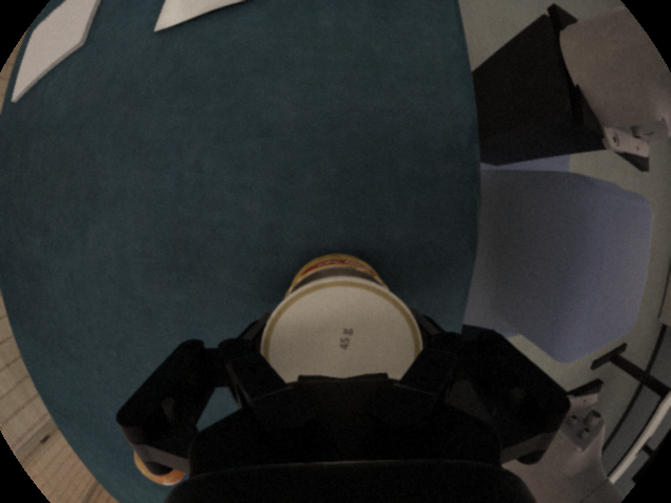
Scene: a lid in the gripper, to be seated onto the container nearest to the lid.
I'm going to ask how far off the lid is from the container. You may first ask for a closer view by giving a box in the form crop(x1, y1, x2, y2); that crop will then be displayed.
crop(190, 210, 450, 470)
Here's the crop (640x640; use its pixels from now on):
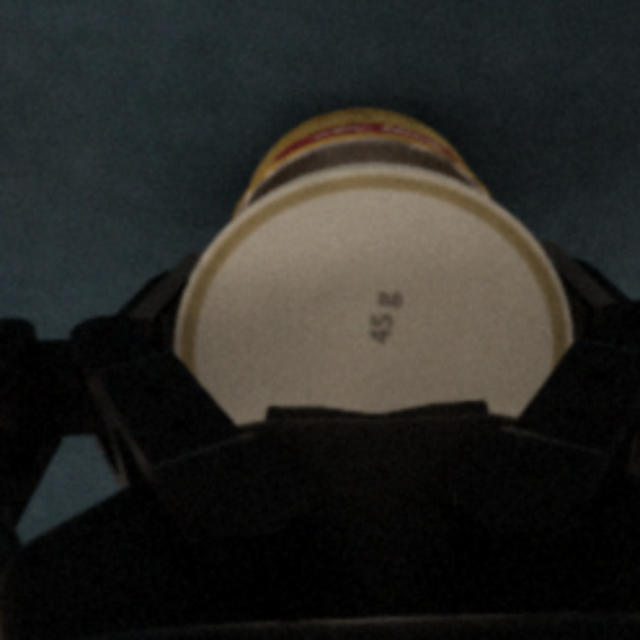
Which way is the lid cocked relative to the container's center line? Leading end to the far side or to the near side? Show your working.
Leading end at (374,351)
10 mm back along its center line: (375,371)
If it were straight, that would be at (376,380)
The difference has a component of 8.6 px to the near side
At about 4.38 px/mm, that's 8.6 / 4.38 = 2.0 mm
Its tail end leans asin(2.0 / 10) = 12° that way, so its leading end points to the far side
Final answer: far side
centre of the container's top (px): (367,276)
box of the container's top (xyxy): [220, 135, 511, 393]
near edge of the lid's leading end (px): (357,163)
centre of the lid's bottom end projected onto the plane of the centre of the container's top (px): (367,277)
